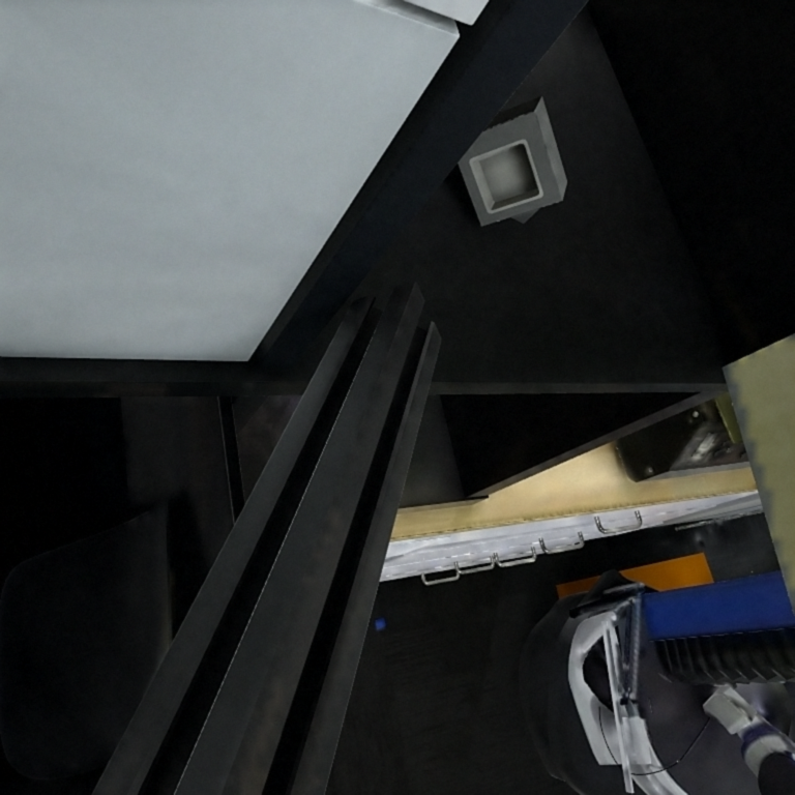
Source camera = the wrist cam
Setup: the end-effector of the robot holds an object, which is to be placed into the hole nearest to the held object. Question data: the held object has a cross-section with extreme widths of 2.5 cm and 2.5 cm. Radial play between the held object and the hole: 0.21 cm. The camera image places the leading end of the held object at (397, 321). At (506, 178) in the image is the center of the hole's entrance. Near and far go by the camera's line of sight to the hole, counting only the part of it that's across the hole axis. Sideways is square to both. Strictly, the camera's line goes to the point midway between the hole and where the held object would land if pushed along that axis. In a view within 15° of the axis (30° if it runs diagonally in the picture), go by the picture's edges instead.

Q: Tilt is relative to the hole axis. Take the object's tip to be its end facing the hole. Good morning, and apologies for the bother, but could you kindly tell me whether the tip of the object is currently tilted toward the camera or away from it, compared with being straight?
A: Away
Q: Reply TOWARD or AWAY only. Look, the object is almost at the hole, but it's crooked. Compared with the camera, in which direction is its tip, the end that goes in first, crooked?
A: AWAY
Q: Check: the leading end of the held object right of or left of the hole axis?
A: left
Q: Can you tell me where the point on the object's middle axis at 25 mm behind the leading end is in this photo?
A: (382, 359)
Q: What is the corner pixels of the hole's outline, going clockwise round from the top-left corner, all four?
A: (472, 161), (523, 142), (540, 194), (490, 211)
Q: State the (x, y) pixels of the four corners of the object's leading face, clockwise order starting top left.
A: (350, 301), (415, 280), (443, 341), (380, 359)
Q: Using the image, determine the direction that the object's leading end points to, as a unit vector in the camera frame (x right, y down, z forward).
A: [0.19, -0.58, 0.79]
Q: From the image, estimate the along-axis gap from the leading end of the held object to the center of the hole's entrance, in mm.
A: 162.7
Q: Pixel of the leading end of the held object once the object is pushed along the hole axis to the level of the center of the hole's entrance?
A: (484, 169)
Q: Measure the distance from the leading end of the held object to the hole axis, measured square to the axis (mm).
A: 12.7
